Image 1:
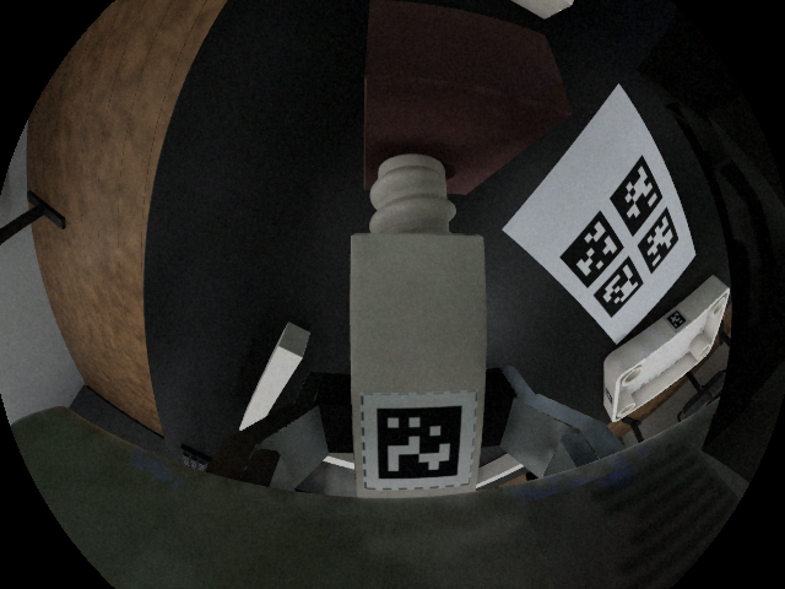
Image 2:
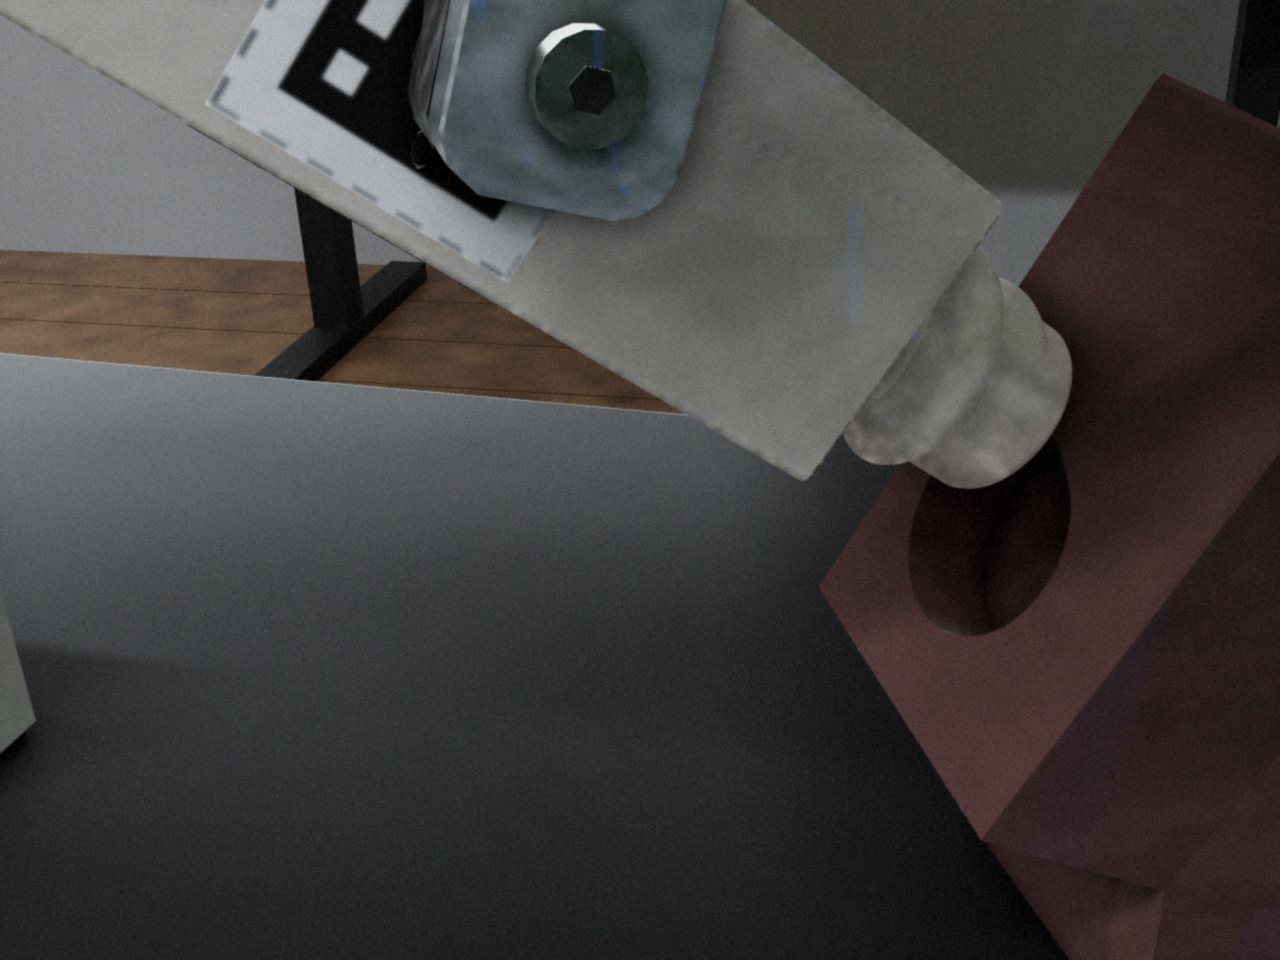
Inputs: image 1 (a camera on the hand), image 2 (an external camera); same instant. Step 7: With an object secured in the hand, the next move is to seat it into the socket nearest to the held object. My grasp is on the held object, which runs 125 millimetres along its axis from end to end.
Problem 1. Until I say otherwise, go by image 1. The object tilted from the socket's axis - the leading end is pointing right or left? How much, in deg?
left, 0.7°
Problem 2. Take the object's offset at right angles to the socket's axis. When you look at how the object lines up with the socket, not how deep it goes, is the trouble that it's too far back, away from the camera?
No
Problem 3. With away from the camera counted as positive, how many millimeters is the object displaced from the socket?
-11.8 mm
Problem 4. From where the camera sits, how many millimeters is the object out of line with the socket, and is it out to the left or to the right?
2.9 mm, to the left
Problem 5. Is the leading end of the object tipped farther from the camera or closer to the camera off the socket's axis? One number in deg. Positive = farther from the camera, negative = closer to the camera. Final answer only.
+7.2
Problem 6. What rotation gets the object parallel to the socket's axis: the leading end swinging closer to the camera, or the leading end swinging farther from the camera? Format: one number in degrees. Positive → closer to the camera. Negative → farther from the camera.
+7.2
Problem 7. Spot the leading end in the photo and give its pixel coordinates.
[411, 170]
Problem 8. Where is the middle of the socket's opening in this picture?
[420, 172]
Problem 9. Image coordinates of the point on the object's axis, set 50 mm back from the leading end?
[414, 336]
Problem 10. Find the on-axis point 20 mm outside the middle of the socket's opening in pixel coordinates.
[421, 226]
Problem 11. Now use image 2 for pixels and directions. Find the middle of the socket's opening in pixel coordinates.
[988, 521]
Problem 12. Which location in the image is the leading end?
[998, 406]
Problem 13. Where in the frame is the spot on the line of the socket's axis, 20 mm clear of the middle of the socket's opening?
[849, 464]
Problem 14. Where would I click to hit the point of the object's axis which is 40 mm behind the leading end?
[727, 223]
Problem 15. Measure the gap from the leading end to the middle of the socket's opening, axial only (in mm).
4.0 mm
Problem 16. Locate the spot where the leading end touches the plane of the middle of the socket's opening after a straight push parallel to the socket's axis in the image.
[1023, 418]
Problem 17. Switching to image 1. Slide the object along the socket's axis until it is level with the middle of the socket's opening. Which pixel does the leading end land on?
[411, 158]
